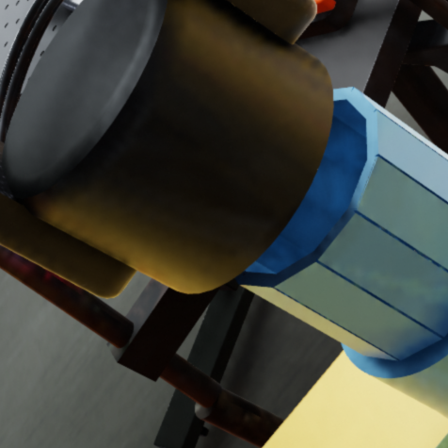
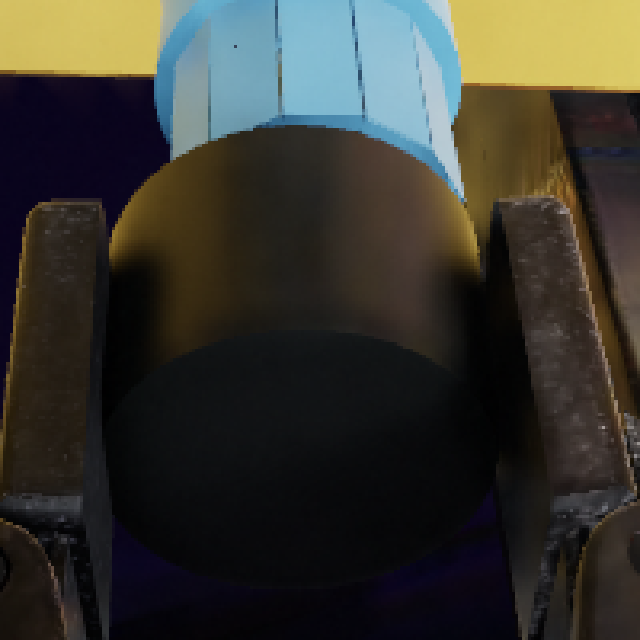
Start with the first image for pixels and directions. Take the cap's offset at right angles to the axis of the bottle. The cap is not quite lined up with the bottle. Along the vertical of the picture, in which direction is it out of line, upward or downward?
Downward

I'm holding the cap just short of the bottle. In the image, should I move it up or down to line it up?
up

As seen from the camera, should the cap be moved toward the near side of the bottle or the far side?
near
